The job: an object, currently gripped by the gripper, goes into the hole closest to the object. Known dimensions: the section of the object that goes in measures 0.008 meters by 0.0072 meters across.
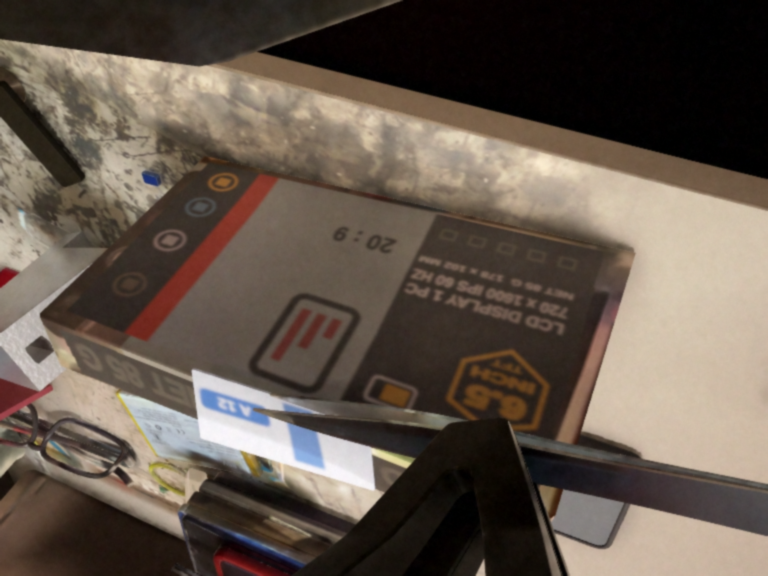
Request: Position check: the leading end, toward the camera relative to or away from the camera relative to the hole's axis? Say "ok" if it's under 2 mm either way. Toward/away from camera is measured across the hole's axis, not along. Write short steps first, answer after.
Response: Leading end at (262, 401), hole at (40, 349)
Gap along the axis ≈ 151.1 mm
Pushed straight in, it lands at (49, 350)
Its miss has a component of 8.7 px away from the camera
Scale that way ≈ 2.32 px/mm
Offset = 8.7 / 2.32 = 3.8 mm
So: Away
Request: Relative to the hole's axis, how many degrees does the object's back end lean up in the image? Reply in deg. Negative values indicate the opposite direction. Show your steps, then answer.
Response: Leading end at (262, 401)
50 mm back along its center line: (388, 428)
If it were straight, that would be at (387, 432)
The difference has a component of 3.4 px up in the image
At about 4.17 px/mm, that's 3.4 / 4.17 = 0.8 mm
Its back end leans asin(0.8 / 50) = 1° that way, so its leading end points down in the image
So: 1
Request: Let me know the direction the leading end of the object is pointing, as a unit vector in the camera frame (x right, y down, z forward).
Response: [-0.73, -0.02, 0.68]
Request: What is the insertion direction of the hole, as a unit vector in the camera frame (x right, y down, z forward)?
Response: [-0.73, -0.04, 0.68]
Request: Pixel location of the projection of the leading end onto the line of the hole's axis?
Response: (251, 400)
